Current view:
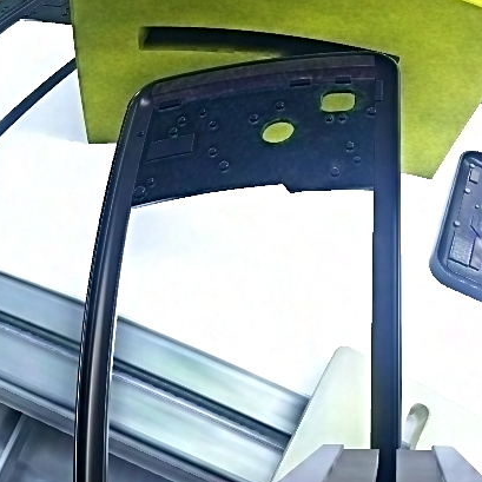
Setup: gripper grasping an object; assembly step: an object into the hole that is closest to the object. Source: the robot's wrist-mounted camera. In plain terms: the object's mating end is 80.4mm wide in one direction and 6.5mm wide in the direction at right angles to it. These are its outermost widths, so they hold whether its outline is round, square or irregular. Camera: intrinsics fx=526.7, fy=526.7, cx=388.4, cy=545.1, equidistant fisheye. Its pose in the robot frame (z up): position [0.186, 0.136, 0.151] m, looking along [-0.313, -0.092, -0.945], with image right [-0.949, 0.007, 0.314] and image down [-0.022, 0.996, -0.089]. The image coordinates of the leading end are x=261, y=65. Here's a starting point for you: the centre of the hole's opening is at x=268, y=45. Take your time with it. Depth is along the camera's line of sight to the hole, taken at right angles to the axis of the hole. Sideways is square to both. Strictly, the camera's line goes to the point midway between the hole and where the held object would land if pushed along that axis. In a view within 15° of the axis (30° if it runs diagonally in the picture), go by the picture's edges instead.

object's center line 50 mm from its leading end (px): x=242, y=192
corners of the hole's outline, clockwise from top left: x=138, y=26, x=400, y=57, x=390, y=78, x=138, y=50
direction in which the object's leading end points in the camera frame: [0.00, -1.00, -0.08]
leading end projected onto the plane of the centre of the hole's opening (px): x=268, y=40
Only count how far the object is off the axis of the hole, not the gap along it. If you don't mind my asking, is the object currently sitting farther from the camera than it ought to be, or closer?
closer
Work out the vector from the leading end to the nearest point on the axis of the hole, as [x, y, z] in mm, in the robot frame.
[-0.1, 0.0, -1.8]
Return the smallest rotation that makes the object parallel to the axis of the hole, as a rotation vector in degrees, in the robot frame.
[10, 0, -3]
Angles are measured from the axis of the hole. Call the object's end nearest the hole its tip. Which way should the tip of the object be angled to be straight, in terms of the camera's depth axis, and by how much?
Away from the camera, 9.6°
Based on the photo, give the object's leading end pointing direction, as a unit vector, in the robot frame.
[0.05, -0.98, 0.17]
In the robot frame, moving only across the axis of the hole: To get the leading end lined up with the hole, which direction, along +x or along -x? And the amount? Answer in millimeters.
0 mm
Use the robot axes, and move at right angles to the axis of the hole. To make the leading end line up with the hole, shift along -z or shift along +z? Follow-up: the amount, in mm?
-z, 2 mm
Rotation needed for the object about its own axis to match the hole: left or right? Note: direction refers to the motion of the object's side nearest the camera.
right
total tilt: 10.2°
